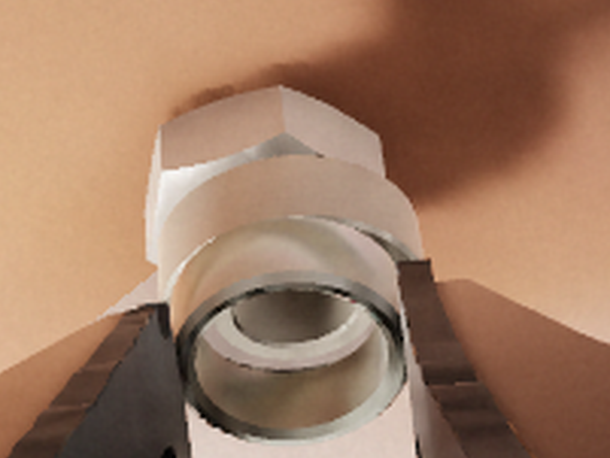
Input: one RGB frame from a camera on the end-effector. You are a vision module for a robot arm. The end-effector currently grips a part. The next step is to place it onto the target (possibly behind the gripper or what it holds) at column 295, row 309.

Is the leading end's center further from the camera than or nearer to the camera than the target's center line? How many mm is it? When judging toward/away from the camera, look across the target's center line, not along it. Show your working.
Leading end at (288, 300), target at (295, 309)
Gap along the axis ≈ 5.7 mm
Pushed straight on, it lands at (283, 242)
Its miss has a component of 67.8 px nearer to the camera
Scale that way ≈ 8.19 px/mm
Offset = 67.8 / 8.19 = 8.3 mm
=> nearer, 8.3 mm

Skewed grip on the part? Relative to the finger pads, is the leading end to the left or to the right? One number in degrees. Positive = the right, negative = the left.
0

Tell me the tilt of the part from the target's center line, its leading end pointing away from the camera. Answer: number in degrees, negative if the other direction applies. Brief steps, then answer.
Leading end at (288, 300)
10 mm back along its center line: (294, 397)
If it were straight, that would be at (297, 410)
The difference has a component of 12.0 px nearer to the camera
At about 8.42 px/mm, that's 12.0 / 8.42 = 1.4 mm
Its tail end leans asin(1.4 / 10) = 8° that way, so its leading end points further from the camera
=> 8

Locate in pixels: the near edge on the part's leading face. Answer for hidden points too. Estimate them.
(280, 211)

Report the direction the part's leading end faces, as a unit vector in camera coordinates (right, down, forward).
[-0.06, -0.57, 0.82]

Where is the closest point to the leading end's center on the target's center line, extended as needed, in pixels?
(300, 367)
